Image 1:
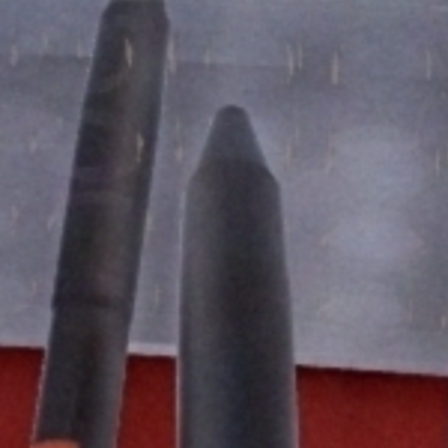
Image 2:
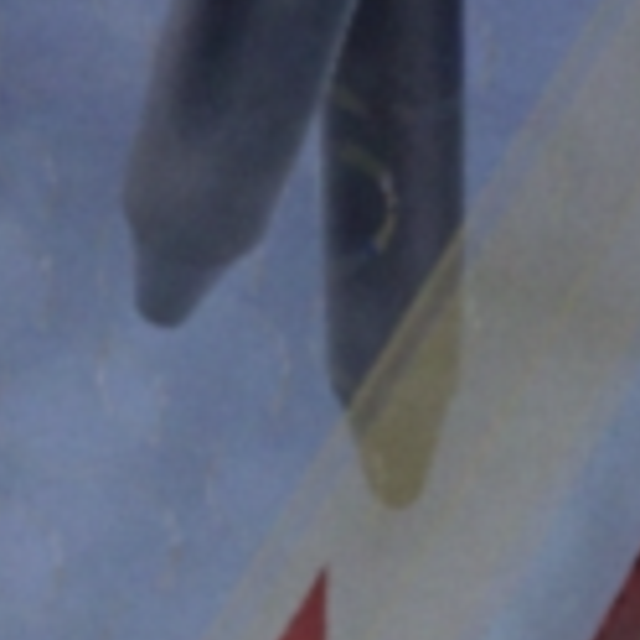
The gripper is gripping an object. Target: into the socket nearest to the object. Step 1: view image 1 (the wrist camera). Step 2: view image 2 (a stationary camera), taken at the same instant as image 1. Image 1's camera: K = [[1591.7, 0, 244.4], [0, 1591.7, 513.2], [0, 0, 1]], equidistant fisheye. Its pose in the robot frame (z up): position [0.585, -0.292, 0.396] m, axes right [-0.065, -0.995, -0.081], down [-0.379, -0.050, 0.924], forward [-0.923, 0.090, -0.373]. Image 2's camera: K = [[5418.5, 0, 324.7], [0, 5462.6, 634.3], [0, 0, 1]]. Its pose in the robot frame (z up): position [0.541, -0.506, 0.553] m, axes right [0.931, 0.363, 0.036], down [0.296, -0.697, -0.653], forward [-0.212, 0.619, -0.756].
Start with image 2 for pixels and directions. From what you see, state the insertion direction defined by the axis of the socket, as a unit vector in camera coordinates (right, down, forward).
[-0.04, 0.65, 0.76]
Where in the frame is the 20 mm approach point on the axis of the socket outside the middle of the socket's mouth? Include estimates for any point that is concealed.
[200, 144]
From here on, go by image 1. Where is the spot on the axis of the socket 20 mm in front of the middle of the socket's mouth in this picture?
[213, 226]
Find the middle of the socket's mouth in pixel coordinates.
[230, 69]
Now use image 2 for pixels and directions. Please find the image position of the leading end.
[160, 311]
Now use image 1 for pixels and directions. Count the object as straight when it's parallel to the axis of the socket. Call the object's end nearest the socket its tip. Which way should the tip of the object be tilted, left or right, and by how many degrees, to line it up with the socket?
Right, 4.5 degrees
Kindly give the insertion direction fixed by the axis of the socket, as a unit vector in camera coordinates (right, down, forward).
[0.08, -0.92, 0.37]
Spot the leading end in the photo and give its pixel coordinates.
[230, 112]
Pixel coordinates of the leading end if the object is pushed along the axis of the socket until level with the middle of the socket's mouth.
[234, 83]
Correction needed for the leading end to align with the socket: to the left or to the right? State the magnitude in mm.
Left, 0.5 mm
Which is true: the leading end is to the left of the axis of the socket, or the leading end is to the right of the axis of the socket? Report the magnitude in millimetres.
Right, 0.5 mm
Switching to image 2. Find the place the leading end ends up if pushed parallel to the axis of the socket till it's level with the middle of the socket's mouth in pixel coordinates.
[159, 354]
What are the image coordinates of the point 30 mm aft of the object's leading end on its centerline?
[248, 47]
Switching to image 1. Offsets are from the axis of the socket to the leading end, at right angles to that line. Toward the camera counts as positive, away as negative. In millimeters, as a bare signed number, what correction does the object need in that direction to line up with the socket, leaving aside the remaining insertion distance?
2.4
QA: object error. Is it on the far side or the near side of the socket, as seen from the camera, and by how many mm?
Far side, 2.4 mm
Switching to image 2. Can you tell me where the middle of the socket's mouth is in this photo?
[194, 362]
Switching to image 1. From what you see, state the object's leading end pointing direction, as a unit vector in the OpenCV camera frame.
[-0.02, -0.81, 0.58]
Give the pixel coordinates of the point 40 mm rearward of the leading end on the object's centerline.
[236, 402]
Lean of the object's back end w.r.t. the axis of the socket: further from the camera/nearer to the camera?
Nearer
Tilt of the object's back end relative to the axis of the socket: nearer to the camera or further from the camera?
Nearer
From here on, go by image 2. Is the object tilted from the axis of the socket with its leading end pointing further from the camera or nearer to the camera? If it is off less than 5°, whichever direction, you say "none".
Further
